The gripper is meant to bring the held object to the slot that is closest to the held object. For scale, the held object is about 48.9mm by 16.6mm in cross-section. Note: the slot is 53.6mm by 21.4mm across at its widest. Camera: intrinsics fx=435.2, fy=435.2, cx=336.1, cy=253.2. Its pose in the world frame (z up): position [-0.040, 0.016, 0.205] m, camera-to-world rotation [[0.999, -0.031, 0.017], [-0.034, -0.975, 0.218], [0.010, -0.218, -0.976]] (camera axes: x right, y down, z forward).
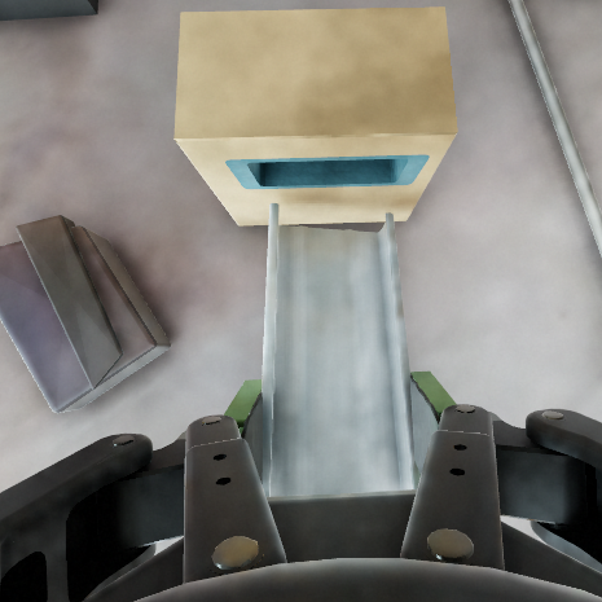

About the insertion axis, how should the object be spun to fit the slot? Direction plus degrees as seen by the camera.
CCW 11°
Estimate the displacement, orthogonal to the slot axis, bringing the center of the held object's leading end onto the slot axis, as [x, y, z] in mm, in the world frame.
[-0.2, 0.0, 24.1]
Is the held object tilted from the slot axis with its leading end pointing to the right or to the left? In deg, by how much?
0°
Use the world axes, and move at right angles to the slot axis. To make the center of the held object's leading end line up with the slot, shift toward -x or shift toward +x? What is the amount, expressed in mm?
0.2 mm -x
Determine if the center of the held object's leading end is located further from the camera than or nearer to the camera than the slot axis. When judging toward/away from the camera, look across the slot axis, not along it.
further
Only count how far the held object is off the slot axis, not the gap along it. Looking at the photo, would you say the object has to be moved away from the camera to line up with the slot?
No
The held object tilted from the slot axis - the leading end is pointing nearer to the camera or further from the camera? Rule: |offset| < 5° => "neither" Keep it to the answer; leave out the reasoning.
further
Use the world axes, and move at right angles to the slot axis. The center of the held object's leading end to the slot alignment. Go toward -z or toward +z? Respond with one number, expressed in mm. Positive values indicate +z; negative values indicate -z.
24.1
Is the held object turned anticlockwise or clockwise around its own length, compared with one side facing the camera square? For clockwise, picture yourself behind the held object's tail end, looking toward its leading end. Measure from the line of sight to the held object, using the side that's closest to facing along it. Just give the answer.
clockwise
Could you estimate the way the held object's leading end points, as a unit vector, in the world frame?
[0.00, 0.97, -0.25]
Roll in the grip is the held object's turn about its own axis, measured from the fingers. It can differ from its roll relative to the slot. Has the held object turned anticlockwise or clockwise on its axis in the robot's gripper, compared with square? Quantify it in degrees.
12° clockwise
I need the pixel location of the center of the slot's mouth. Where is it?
(328, 173)
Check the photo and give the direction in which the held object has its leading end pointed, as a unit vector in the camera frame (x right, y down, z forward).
[-0.03, -0.89, 0.45]
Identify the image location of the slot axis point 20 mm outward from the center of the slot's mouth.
(329, 228)
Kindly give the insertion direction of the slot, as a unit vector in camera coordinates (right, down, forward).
[-0.03, -0.98, 0.22]
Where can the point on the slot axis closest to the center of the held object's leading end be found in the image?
(328, 198)
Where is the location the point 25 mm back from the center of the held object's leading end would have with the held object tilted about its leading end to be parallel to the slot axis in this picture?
(331, 280)
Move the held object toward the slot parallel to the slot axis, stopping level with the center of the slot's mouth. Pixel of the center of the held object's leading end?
(329, 197)
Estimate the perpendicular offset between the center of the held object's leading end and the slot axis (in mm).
24.1
